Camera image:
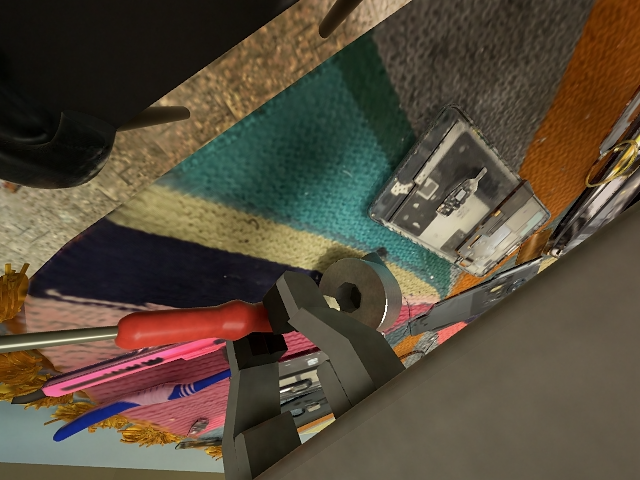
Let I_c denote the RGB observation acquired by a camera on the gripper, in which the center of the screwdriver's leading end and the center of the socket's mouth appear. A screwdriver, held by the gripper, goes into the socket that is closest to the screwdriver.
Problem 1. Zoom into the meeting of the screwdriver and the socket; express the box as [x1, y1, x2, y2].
[290, 250, 390, 350]
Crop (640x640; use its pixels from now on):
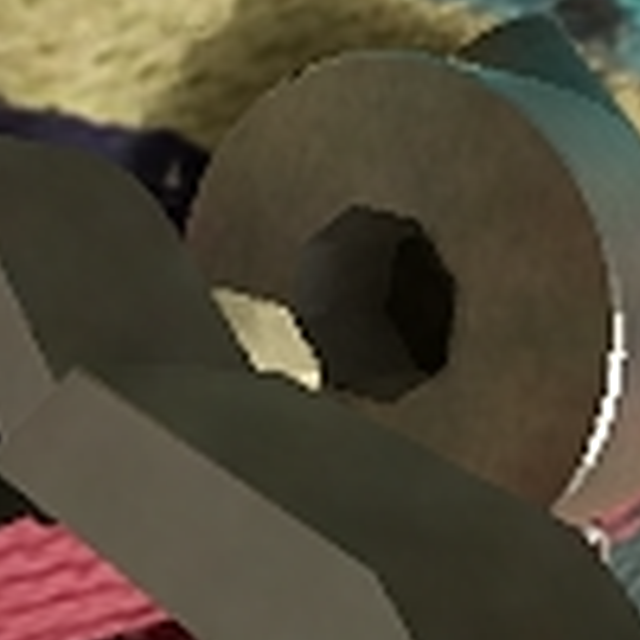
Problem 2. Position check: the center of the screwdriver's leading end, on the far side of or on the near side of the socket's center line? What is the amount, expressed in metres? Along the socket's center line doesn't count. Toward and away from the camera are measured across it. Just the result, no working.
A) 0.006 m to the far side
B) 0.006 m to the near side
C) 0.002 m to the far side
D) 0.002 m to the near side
A
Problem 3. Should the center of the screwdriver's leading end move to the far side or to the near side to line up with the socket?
Near side
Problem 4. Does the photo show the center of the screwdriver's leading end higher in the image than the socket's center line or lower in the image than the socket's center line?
Lower
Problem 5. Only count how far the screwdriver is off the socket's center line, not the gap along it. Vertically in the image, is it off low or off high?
Low
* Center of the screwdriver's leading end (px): x=247, y=381
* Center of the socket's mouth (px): x=370, y=302
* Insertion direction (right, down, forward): [0.62, 0.18, 0.76]
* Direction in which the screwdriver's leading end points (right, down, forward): [0.58, 0.20, 0.79]
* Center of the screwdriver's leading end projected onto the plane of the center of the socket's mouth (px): x=326, y=371
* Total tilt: 3 degrees
